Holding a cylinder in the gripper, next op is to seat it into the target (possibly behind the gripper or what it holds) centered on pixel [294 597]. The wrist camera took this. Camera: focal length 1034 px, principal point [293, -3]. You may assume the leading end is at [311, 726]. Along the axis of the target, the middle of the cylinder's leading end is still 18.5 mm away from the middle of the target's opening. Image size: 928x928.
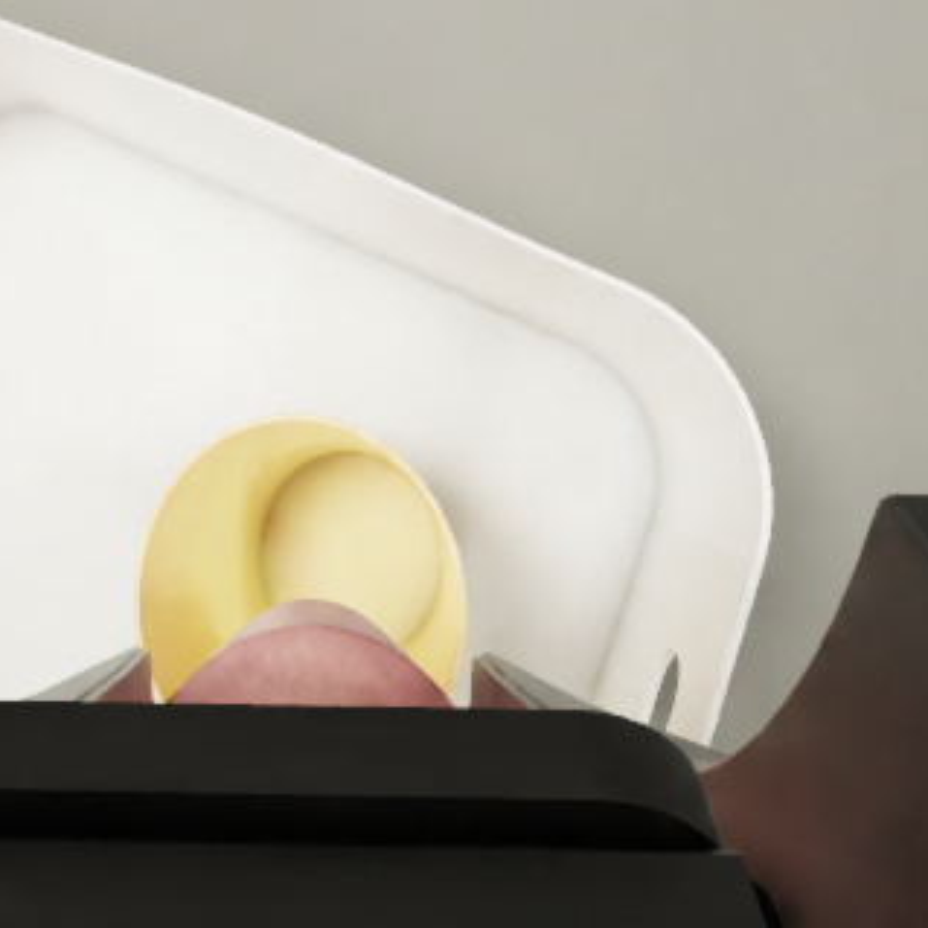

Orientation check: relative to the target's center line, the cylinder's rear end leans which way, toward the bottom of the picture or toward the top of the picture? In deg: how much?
Up, 8°
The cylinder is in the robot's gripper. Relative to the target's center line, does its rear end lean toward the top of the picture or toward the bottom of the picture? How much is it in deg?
Up, 8°
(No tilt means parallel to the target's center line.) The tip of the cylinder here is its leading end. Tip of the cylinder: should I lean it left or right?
Right.
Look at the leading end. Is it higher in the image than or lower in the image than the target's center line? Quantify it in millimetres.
Lower, 19.4 mm
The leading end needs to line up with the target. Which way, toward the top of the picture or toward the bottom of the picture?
Up
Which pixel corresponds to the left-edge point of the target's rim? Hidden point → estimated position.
[138, 591]
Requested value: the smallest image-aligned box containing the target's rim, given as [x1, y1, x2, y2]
[139, 421, 458, 795]
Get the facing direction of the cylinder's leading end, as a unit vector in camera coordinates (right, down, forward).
[0.02, 0.48, 0.88]
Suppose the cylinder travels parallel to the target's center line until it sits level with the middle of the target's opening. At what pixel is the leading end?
[328, 701]
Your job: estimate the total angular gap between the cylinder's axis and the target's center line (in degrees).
14°
